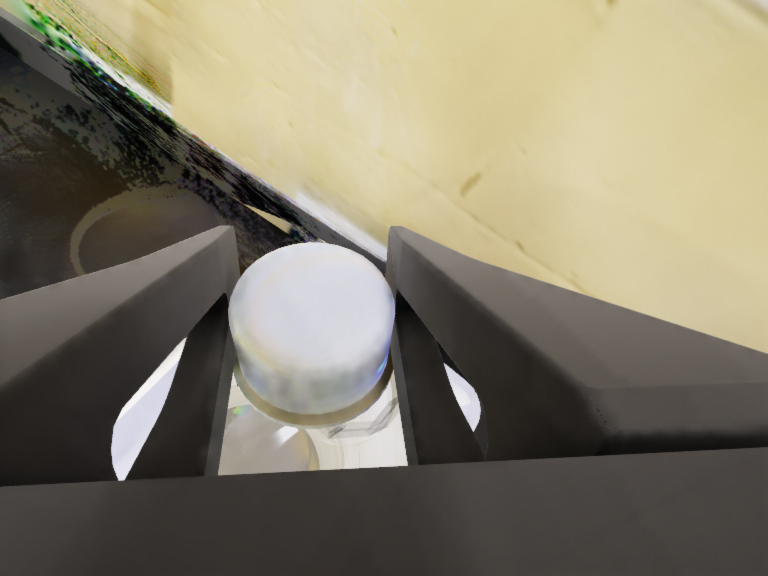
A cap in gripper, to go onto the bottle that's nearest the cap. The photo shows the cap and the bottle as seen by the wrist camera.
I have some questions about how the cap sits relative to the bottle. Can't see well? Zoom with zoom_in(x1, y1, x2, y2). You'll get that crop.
zoom_in(190, 190, 510, 510)
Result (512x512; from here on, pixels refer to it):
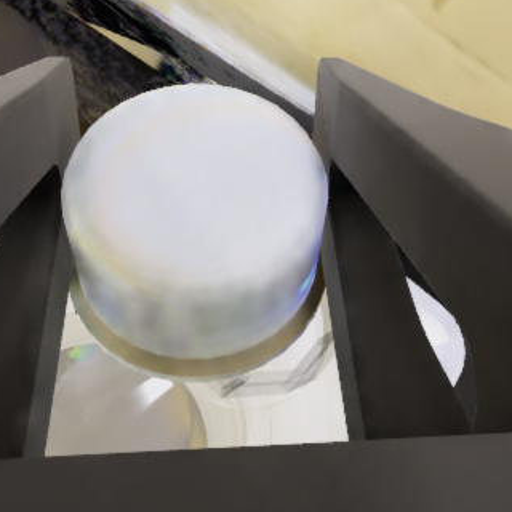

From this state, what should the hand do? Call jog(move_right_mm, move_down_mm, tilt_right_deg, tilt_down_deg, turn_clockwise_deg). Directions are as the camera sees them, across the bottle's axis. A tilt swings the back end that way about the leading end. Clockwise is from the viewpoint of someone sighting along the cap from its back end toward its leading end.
jog(11.5, 1.5, 12, 15, 0)

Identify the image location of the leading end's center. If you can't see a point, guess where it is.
(199, 261)

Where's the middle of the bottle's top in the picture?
(273, 292)

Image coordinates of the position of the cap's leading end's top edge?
(206, 161)

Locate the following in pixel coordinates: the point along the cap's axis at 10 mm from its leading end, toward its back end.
(198, 216)

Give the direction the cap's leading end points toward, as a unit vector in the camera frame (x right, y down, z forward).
[-0.08, 0.63, 0.77]

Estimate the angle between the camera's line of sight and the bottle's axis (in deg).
21

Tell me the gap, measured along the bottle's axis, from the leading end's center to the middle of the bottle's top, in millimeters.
6.2

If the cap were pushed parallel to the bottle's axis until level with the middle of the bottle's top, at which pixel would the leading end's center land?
(190, 274)
